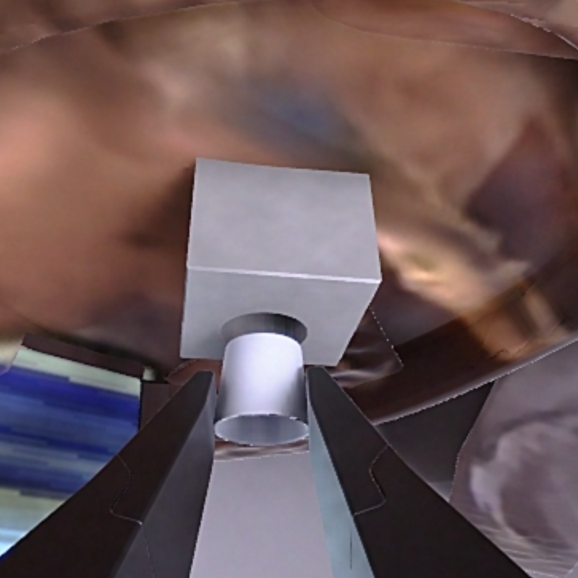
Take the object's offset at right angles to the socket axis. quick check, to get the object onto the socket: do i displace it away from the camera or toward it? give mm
away from the camera, 4.2 mm
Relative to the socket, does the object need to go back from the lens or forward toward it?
Back from the lens, 4.2 mm.
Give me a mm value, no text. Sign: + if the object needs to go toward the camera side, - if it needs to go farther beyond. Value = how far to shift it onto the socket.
-4.2
